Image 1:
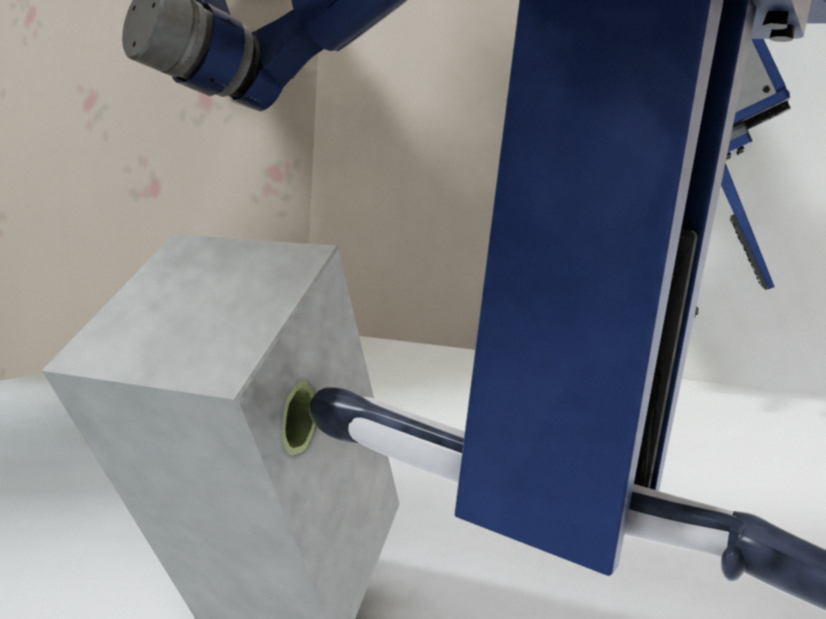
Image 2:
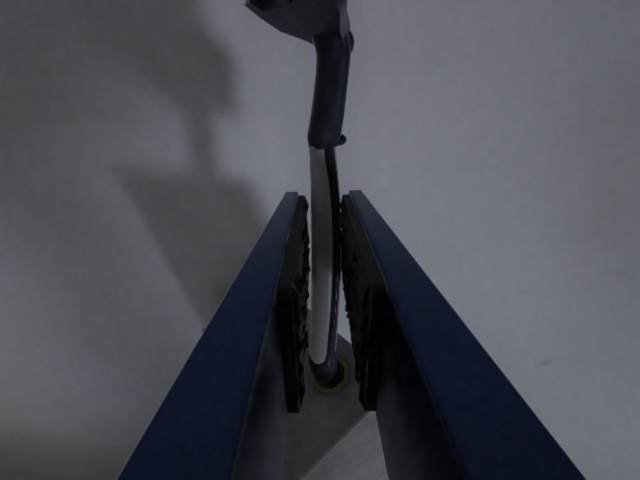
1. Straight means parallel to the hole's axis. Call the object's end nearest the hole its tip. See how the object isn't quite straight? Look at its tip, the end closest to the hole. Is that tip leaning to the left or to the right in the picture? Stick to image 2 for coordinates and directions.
Left
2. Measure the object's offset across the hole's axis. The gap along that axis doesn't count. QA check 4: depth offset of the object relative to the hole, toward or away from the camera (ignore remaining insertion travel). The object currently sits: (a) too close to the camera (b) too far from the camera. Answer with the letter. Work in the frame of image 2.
a
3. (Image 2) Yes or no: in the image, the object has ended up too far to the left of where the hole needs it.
Yes
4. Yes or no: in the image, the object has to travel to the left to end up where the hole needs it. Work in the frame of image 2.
No
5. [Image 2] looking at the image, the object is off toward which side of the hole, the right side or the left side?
the left side
